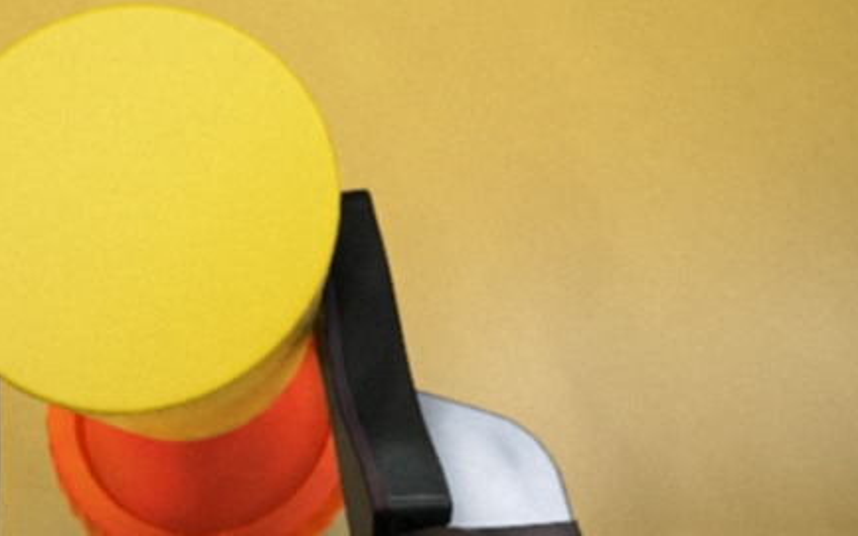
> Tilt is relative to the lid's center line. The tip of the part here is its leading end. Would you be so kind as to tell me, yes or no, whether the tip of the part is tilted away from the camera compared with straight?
Yes
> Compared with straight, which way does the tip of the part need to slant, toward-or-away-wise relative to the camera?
Toward the camera
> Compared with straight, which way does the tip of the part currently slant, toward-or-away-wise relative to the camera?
Away from the camera
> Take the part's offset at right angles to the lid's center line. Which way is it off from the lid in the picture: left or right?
Right
